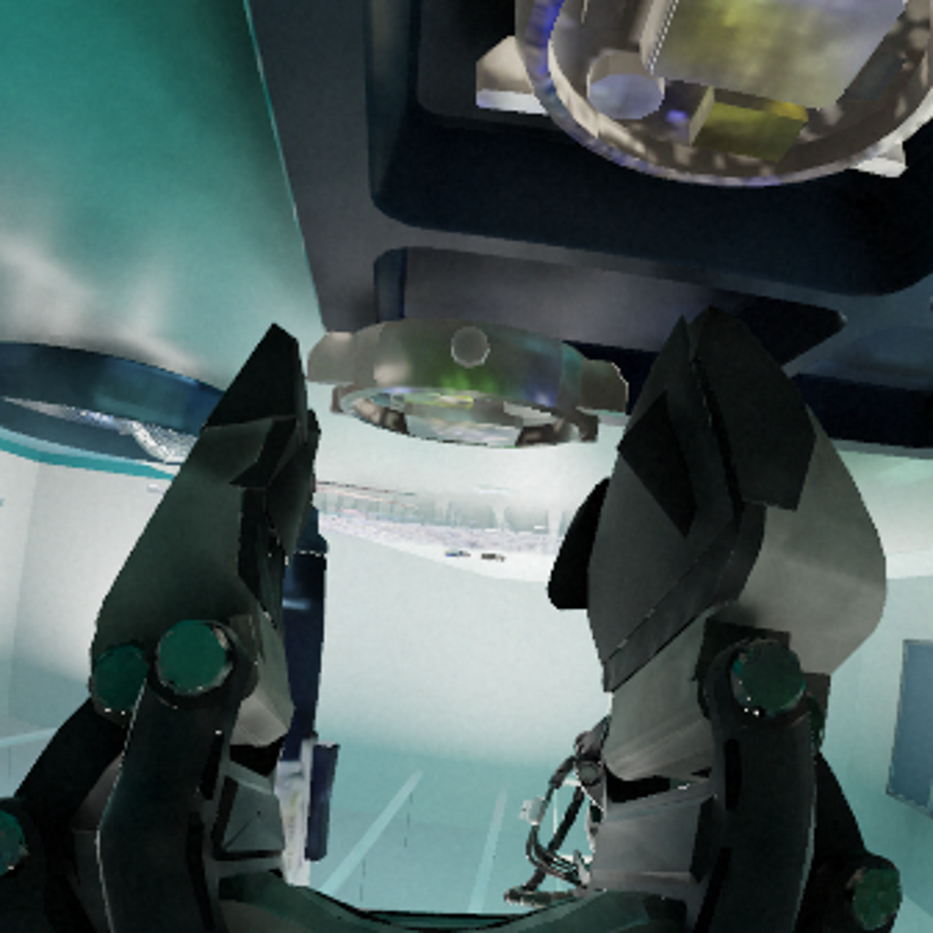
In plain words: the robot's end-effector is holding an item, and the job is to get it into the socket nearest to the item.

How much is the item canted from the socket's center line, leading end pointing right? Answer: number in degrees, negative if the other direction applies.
1
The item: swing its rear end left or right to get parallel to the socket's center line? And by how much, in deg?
Right, 1°
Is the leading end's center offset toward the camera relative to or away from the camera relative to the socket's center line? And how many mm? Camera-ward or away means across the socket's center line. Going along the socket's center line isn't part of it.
Toward, 7 mm
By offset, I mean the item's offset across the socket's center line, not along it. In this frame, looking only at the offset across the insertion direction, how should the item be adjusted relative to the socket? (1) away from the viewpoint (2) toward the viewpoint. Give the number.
1
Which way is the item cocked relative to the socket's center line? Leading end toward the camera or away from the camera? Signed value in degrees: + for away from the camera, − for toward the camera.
-1
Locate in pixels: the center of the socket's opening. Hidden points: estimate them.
(578, 357)
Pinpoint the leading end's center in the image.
(470, 356)
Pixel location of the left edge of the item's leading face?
(350, 346)
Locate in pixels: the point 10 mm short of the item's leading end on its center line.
(462, 423)
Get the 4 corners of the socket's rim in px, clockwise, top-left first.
(376, 242), (861, 315), (685, 421), (381, 386)
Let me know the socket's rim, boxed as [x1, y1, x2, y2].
[376, 242, 861, 421]
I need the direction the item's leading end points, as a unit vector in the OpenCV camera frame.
[0.13, -0.96, 0.24]
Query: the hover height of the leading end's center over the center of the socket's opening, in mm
3 mm
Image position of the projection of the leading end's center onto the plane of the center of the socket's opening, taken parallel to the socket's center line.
(472, 334)
